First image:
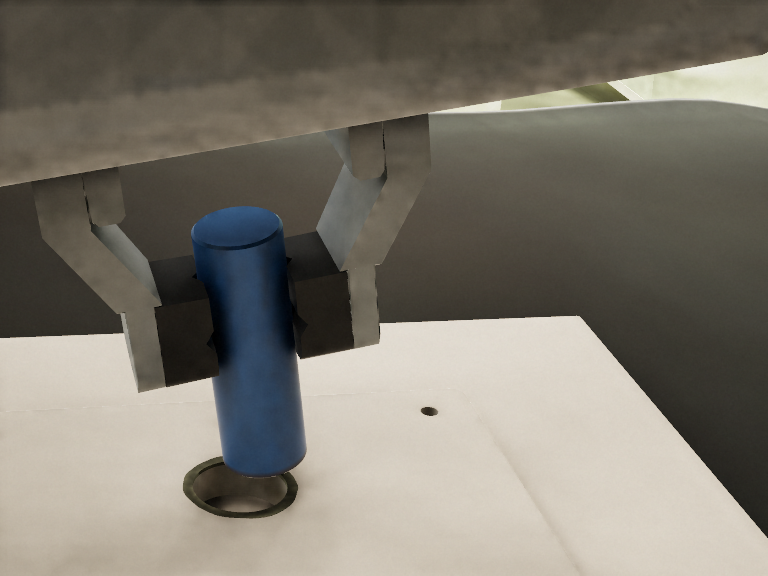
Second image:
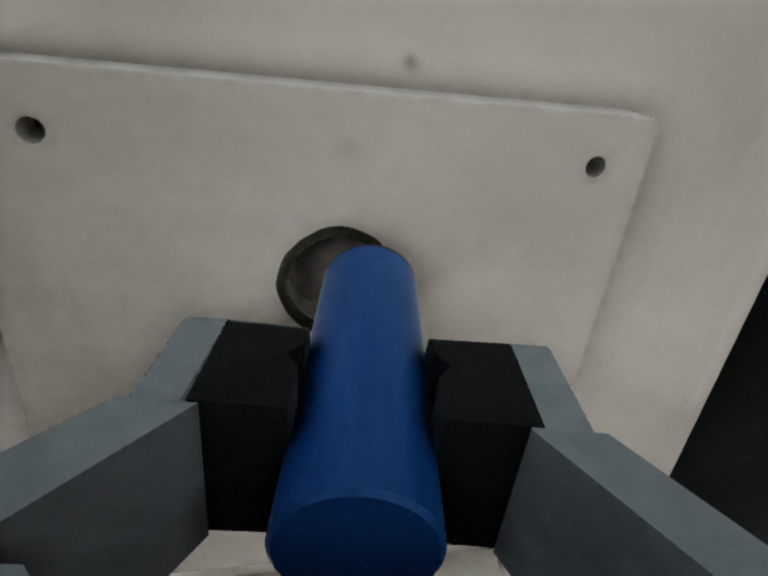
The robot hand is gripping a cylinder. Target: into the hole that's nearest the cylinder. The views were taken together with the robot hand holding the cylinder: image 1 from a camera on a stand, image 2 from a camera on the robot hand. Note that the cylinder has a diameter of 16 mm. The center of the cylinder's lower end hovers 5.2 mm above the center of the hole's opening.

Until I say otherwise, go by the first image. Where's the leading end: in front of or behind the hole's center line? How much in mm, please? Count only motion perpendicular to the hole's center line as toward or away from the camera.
Behind, 3 mm

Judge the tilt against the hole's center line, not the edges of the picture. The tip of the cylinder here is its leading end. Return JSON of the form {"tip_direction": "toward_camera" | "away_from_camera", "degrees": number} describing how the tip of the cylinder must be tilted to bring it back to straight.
{"tip_direction": "toward_camera", "degrees": 4.7}

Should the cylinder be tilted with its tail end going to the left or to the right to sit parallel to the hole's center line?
Right

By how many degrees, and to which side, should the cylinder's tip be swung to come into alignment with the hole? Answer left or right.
9.2 degrees, left

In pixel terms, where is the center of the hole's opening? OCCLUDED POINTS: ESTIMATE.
[240, 485]

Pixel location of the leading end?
[265, 454]

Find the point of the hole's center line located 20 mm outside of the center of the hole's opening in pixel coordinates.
[246, 393]

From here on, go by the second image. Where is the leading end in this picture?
[369, 285]

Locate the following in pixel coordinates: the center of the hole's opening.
[337, 283]

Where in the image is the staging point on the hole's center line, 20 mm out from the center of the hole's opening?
[350, 344]

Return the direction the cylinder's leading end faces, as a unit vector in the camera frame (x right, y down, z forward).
[0.00, -0.48, 0.88]

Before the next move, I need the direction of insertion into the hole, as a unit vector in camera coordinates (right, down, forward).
[-0.18, -0.45, 0.87]

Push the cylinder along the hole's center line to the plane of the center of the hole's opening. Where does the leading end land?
[365, 272]

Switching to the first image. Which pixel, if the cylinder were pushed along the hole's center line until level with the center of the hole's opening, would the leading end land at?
[263, 477]

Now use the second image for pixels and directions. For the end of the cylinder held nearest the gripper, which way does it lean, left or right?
left
